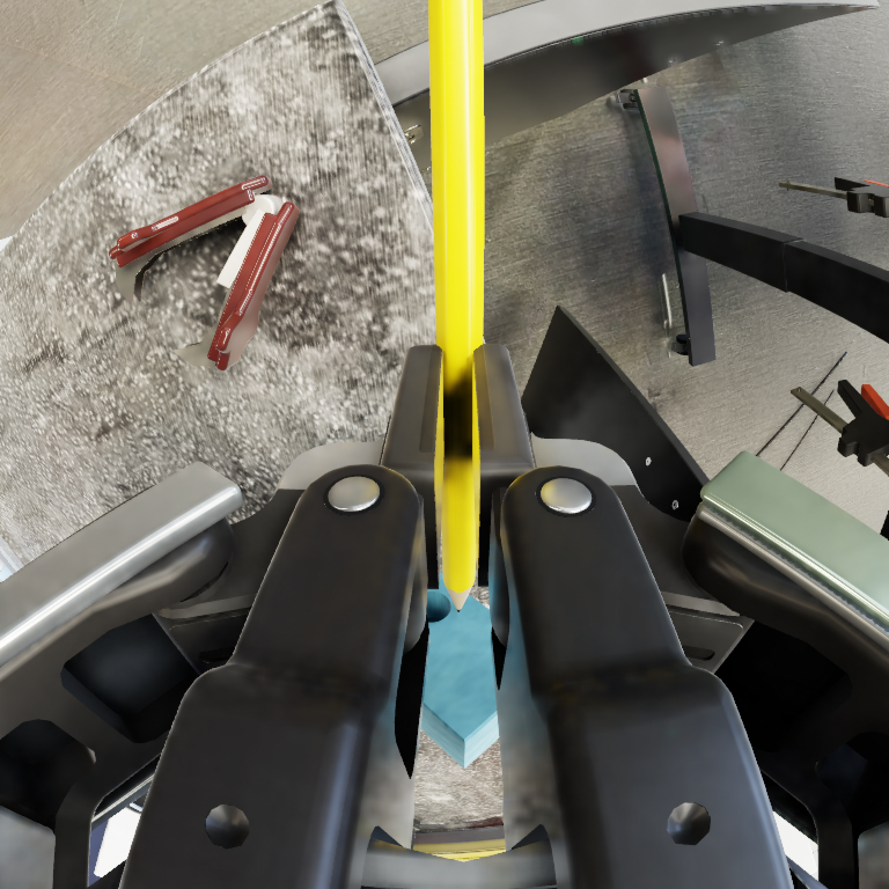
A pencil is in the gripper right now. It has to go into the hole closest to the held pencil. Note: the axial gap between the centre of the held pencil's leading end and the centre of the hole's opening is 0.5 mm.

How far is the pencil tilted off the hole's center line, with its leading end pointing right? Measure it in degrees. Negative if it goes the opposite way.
-1
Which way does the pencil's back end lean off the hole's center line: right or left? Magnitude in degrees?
1 deg right
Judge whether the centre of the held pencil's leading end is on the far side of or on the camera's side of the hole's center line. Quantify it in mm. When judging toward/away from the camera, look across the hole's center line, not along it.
2.7 mm to the camera's side
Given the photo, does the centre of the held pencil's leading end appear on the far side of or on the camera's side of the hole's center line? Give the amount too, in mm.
2.7 mm to the camera's side
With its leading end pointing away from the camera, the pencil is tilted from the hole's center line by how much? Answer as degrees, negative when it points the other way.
1
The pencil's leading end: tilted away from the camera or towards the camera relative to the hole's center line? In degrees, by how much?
1 deg away
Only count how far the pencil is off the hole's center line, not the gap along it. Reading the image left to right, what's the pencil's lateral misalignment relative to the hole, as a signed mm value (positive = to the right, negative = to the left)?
+7.5 mm
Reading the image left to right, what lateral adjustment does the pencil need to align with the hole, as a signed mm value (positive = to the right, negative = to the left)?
-7.5 mm
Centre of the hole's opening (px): (431, 606)
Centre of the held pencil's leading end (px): (458, 612)
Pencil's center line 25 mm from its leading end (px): (459, 550)
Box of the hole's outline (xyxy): [411, 591, 451, 622]
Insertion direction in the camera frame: [0.03, 0.85, 0.53]
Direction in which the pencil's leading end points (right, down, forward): [0.02, 0.83, 0.55]
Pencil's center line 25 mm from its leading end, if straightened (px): (458, 548)
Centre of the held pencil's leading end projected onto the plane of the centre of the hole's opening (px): (458, 613)
